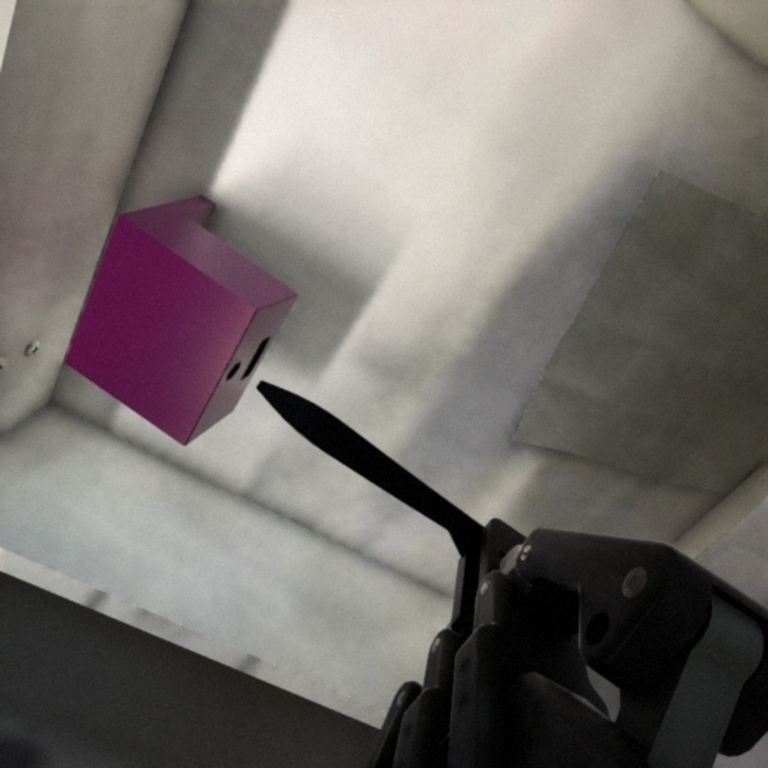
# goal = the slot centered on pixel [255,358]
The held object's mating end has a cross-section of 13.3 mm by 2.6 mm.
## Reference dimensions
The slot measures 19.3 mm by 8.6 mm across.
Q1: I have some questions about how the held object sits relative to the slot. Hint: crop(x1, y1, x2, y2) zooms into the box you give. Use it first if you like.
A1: crop(170, 280, 370, 480)
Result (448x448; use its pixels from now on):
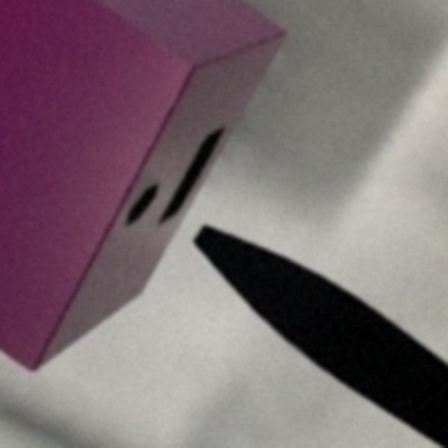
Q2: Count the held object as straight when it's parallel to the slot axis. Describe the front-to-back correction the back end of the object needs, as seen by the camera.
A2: Leaning away from the camera
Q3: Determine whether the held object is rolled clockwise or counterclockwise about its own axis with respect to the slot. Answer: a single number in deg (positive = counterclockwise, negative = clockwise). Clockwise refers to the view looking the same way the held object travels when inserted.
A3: -22
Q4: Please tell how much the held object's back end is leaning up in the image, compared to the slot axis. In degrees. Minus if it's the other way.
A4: 0
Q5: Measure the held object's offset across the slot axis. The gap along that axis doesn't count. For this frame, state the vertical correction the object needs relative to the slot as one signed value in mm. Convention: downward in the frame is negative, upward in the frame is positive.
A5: +7 mm
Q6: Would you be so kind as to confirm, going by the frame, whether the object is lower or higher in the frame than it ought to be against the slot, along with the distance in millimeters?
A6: Lower, 7 mm
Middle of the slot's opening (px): [192, 175]
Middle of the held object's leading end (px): [198, 232]
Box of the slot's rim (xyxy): [157, 128, 225, 224]
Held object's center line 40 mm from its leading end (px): [395, 367]
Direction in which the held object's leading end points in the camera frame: [-0.83, -0.56, 0.05]
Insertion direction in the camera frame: [-0.82, -0.57, 0.00]
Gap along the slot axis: 7 mm
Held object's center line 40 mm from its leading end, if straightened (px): [394, 369]
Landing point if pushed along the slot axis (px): [165, 209]
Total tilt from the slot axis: 3 degrees
